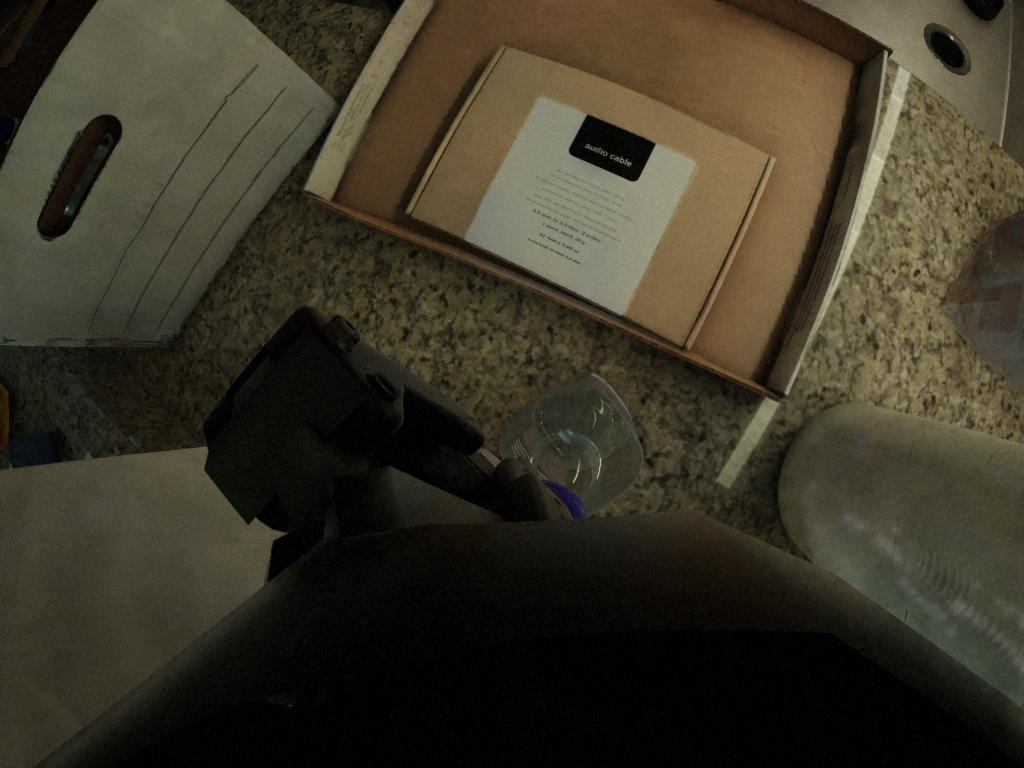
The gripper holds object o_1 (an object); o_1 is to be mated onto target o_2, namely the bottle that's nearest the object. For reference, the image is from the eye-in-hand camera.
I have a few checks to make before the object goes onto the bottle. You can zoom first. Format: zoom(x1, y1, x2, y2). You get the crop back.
zoom(470, 430, 630, 590)
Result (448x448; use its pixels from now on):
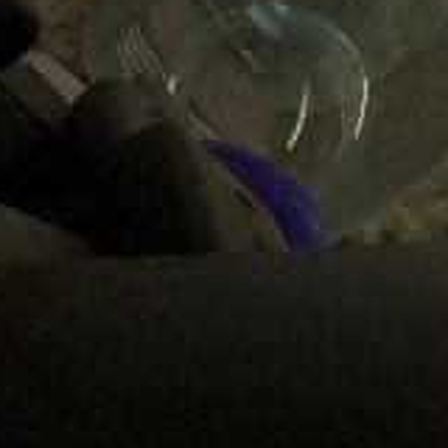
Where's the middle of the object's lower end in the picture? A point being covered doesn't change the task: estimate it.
[212, 242]
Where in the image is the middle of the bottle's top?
[257, 138]
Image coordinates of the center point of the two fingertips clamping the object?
[203, 244]
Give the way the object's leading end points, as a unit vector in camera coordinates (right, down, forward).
[0.32, -0.27, 0.91]
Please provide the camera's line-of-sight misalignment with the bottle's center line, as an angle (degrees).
16
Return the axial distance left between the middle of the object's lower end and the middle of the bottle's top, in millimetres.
37.1
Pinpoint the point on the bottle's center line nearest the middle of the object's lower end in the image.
[228, 217]
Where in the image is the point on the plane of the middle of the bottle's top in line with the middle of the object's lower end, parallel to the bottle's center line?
[244, 158]
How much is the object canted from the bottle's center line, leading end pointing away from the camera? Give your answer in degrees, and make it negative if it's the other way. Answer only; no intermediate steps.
-14
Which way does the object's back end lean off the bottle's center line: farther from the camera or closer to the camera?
farther
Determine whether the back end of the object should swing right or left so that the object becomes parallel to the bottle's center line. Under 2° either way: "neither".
right
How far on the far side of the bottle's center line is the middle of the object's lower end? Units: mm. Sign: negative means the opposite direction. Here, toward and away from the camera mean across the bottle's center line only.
3.6
